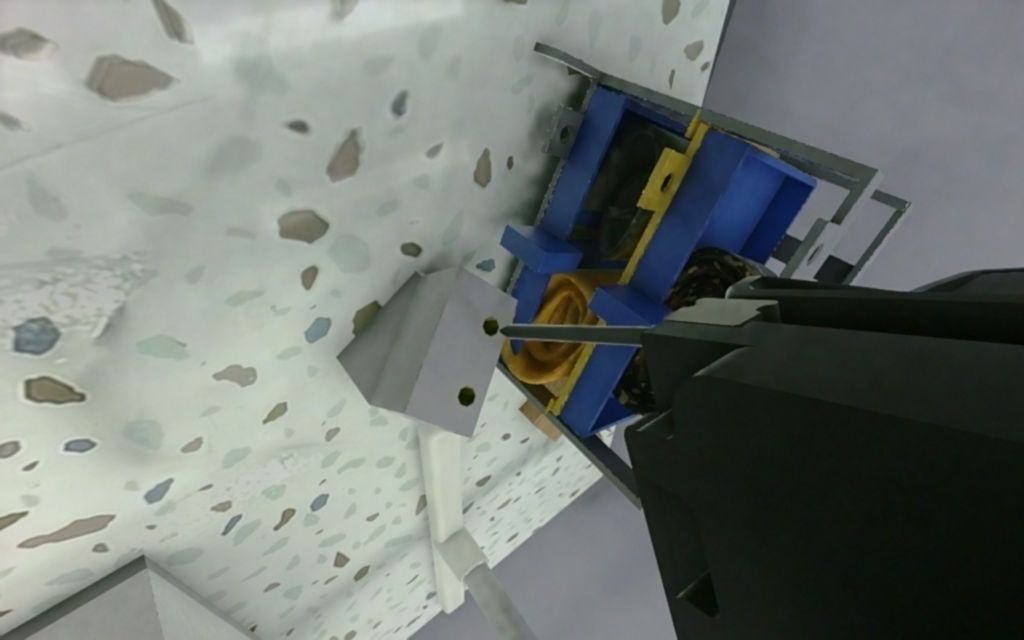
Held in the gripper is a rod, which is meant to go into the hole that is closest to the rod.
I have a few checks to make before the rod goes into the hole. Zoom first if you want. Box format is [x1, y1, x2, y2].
[450, 280, 560, 390]
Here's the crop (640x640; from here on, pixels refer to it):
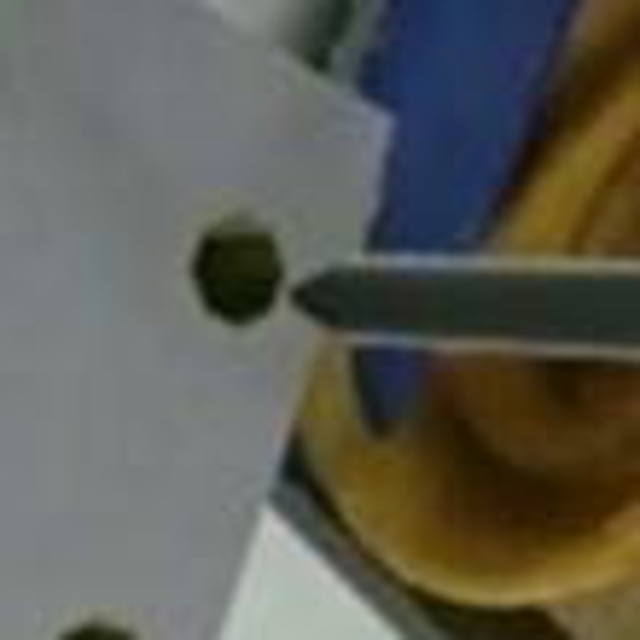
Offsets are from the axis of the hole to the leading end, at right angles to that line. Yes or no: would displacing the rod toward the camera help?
No
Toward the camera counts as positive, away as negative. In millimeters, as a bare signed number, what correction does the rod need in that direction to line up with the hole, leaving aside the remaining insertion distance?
-3.3
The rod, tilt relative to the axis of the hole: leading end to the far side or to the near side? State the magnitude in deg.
near side, 1°
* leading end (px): (295, 297)
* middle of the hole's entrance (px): (238, 270)
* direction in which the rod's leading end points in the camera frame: [-0.62, 0.00, 0.79]
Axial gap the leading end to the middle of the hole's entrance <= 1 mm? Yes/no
no
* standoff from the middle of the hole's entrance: 0.0126 m
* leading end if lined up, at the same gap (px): (327, 264)
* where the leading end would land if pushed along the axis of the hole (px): (207, 302)
